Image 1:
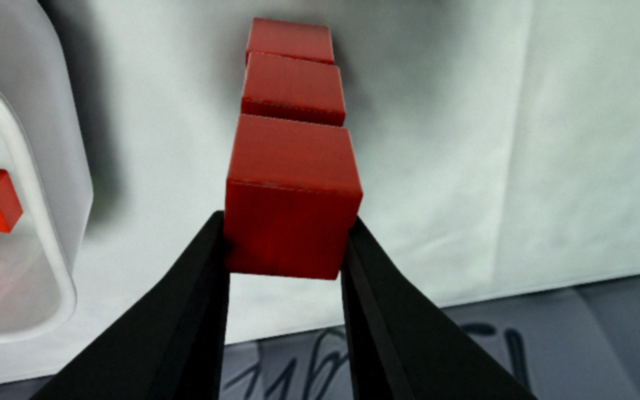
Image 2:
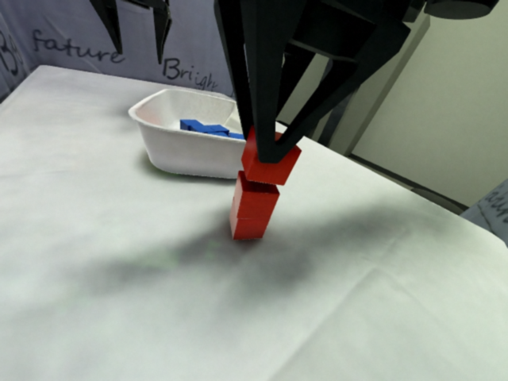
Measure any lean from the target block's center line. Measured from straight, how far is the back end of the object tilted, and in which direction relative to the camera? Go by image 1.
5°, toward the camera
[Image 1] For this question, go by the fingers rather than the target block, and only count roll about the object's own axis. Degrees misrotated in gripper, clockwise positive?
+8°
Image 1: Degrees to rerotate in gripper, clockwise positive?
-8°
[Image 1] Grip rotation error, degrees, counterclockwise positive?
-8°
